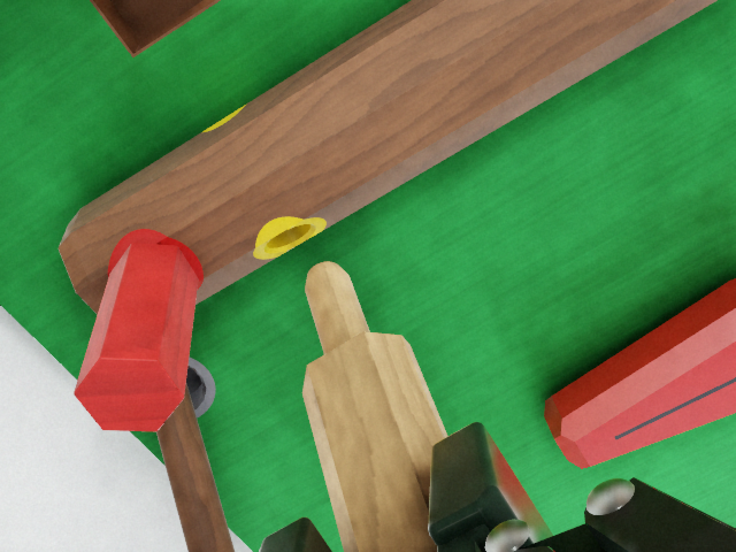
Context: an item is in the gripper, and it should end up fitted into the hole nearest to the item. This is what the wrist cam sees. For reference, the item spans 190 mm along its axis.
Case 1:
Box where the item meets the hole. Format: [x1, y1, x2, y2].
[220, 190, 460, 430]
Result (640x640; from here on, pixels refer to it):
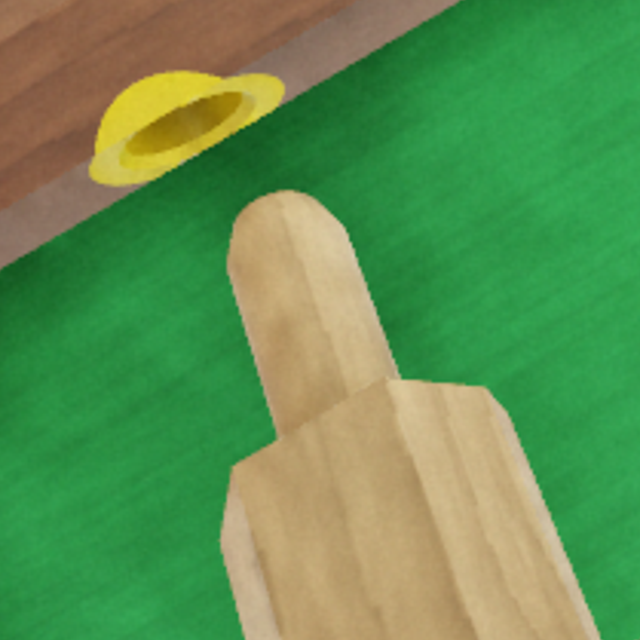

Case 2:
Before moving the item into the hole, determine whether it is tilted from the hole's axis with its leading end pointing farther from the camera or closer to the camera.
farther

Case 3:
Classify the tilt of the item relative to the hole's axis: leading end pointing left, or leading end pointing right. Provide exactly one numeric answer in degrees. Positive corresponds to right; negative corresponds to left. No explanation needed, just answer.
5

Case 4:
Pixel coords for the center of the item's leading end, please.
(278, 224)

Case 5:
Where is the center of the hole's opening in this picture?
(187, 130)

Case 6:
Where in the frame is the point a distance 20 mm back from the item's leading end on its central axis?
(353, 449)

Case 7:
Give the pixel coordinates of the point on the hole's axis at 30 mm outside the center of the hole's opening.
(384, 541)

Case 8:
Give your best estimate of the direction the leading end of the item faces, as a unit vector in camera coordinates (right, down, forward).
[-0.26, -0.66, 0.71]

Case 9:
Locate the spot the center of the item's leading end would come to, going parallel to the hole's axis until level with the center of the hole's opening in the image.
(223, 111)

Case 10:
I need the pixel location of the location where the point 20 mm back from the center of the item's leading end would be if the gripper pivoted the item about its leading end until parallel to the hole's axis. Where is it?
(412, 501)
